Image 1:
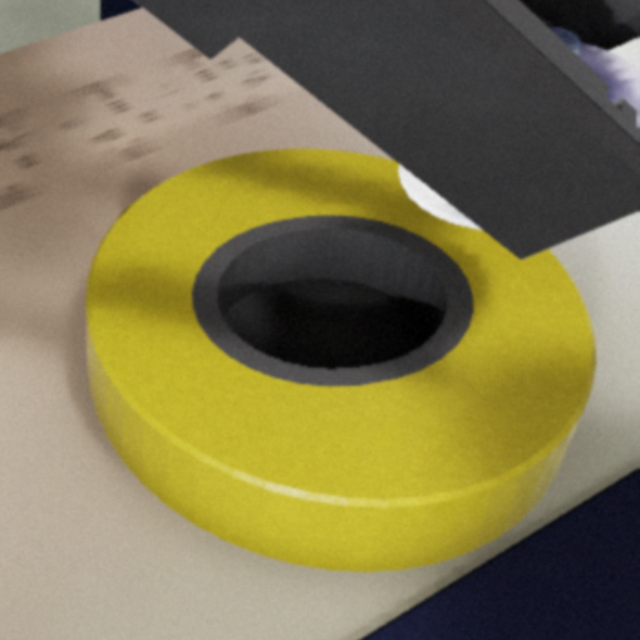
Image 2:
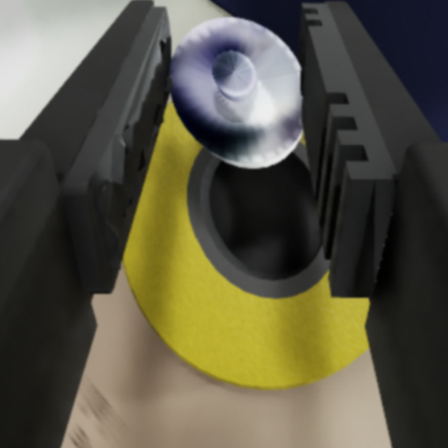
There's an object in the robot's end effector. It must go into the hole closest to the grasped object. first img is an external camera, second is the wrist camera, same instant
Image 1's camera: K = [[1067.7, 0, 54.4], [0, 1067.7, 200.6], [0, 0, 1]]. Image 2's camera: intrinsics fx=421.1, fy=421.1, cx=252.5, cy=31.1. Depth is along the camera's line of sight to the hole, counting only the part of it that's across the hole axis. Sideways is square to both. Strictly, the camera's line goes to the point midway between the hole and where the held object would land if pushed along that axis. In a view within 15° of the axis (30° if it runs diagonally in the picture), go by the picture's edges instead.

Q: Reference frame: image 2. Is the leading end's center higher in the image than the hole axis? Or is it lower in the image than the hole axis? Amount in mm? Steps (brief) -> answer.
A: Leading end at [242, 99], hole at [261, 204]
Gap along the axis ≈ 25.7 mm
Pushed straight in, it lands at [257, 126]
Its miss has a component of 77.3 px up in the image
Scale that way ≈ 4.59 px/mm
Offset = 77.3 / 4.59 = 16.8 mm
Answer: higher, 16.8 mm
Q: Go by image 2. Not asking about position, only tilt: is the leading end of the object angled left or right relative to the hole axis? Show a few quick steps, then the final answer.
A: Leading end at [242, 99]
10 mm back along its center line: [240, 88]
If it were straight, that would be at [233, 83]
The difference has a component of 7.0 px right
At about 6.28 px/mm, that's 7.0 / 6.28 = 1.1 mm
Its back end leans asin(1.1 / 10) = 6° that way, so its leading end points left
Answer: left
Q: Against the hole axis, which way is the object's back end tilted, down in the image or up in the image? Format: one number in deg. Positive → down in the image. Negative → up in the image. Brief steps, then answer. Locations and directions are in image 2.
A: Leading end at [242, 99]
10 mm back along its center line: [240, 88]
If it were straight, that would be at [233, 83]
The difference has a component of 5.3 px down in the image
At about 6.15 px/mm, that's 5.3 / 6.15 = 0.9 mm
Its back end leans asin(0.9 / 10) = 5° that way, so its leading end points up in the image
Answer: 5
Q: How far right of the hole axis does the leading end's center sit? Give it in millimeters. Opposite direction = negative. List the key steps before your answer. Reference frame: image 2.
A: Leading end at [242, 99], hole at [261, 204]
Gap along the axis ≈ 25.7 mm
Pushed straight in, it lands at [257, 126]
Its miss has a component of 3.4 px left
Scale that way ≈ 4.38 px/mm
Offset = 3.4 / 4.38 = 0.8 mm
Answer: -0.8
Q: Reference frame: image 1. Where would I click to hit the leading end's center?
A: [510, 162]
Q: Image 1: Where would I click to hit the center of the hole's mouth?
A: [331, 293]
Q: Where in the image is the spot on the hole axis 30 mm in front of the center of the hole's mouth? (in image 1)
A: [363, 106]
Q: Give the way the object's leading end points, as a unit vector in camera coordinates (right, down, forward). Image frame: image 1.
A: [0.16, 0.71, 0.68]
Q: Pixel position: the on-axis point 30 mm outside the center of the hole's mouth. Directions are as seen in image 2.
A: [242, 199]
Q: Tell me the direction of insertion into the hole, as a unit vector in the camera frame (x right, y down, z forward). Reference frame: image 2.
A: [0.11, 0.40, 0.91]
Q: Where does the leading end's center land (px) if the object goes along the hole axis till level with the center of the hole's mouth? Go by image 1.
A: [464, 321]
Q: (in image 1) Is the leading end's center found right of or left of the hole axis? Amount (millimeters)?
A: right, 16.8 mm
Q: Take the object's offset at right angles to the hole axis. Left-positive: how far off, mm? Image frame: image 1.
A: -16.8 mm
